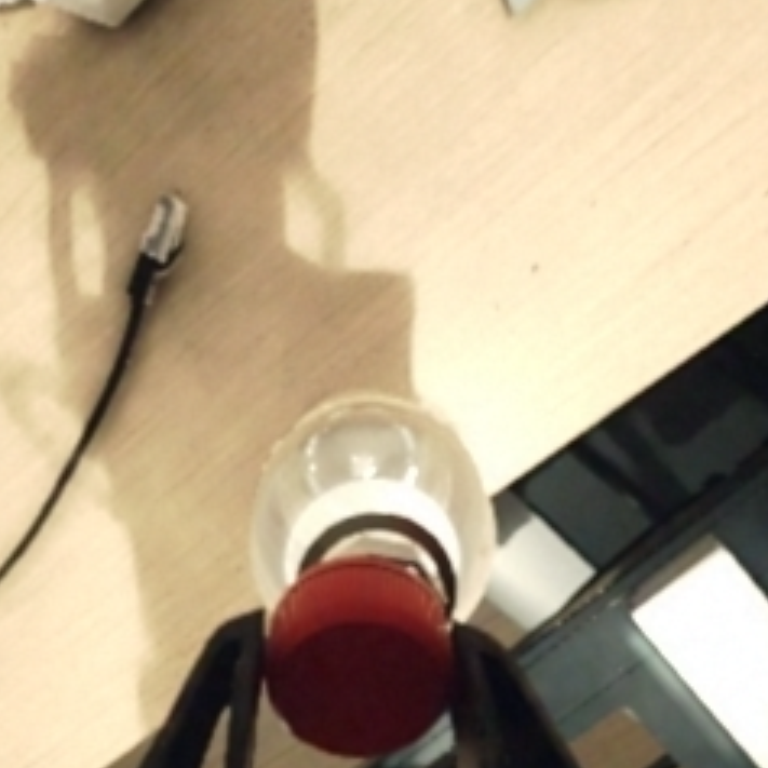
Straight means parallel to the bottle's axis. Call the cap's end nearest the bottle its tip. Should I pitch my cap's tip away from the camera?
Yes.
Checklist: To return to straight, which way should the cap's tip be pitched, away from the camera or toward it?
The tip should be pitched 11.4° away from the camera.
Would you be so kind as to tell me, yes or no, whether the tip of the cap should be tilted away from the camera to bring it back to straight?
Yes
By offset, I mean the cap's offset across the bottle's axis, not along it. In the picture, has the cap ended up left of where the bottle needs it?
Yes
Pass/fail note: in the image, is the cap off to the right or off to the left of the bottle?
Off to the left
